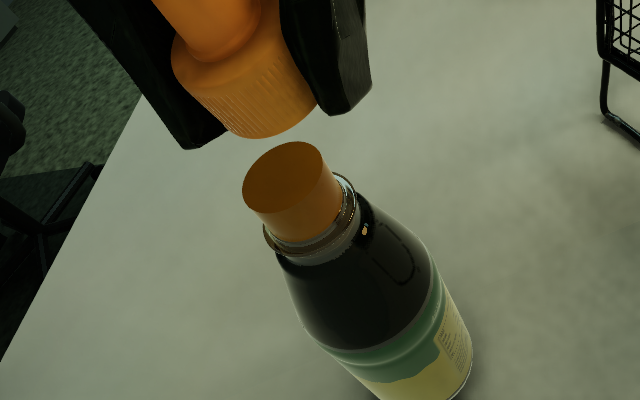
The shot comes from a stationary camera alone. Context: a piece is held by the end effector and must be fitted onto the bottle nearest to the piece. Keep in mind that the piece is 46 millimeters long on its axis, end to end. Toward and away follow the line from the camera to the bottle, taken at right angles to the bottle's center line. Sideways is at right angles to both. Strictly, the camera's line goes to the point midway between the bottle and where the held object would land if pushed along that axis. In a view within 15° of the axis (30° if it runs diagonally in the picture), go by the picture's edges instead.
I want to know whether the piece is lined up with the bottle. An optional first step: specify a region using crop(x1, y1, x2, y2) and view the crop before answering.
crop(110, 0, 410, 300)
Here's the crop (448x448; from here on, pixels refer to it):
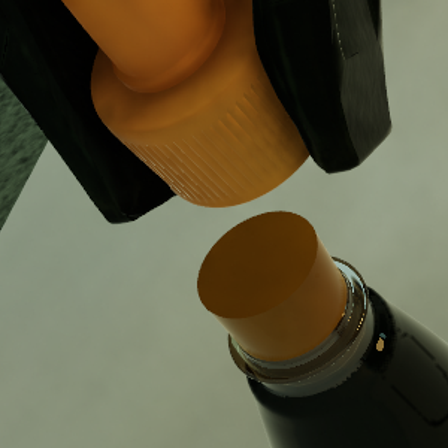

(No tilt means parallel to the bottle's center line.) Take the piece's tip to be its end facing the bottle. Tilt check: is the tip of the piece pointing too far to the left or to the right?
right

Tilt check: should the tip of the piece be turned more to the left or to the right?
left

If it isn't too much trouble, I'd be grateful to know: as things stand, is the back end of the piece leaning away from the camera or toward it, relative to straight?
Toward

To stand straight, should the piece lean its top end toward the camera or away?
away
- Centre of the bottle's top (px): (256, 262)
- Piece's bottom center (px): (244, 121)
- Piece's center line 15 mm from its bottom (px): (191, 61)
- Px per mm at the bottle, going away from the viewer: 3.5
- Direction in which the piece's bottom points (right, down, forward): [0.43, 0.37, 0.82]
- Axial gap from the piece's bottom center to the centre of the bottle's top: 29 mm
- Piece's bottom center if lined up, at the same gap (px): (176, 156)
